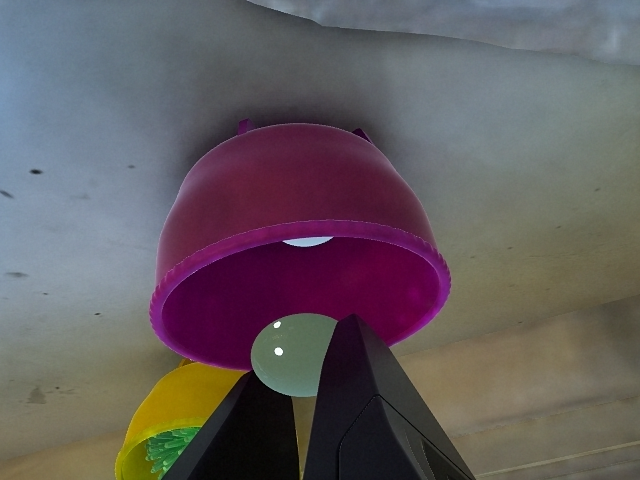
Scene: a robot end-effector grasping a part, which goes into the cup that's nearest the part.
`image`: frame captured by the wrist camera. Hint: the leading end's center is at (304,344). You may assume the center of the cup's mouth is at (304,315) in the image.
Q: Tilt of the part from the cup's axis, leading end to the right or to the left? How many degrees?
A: right, 3.1°
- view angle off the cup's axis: 63.9°
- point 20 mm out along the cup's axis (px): (316,414)
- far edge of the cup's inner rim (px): (310,366)
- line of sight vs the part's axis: 47.3°
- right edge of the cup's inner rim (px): (440,296)
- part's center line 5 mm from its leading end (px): (305,364)
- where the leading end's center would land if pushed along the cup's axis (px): (300,313)
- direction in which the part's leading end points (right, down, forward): [-0.06, -0.62, 0.79]
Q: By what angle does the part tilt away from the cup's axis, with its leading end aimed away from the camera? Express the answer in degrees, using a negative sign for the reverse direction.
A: 19.3
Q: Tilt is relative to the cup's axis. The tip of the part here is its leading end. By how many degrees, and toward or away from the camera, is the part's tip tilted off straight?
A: 19.3 degrees, away from the camera.
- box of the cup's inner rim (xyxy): [161, 238, 440, 369]
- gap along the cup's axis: 6.5 mm
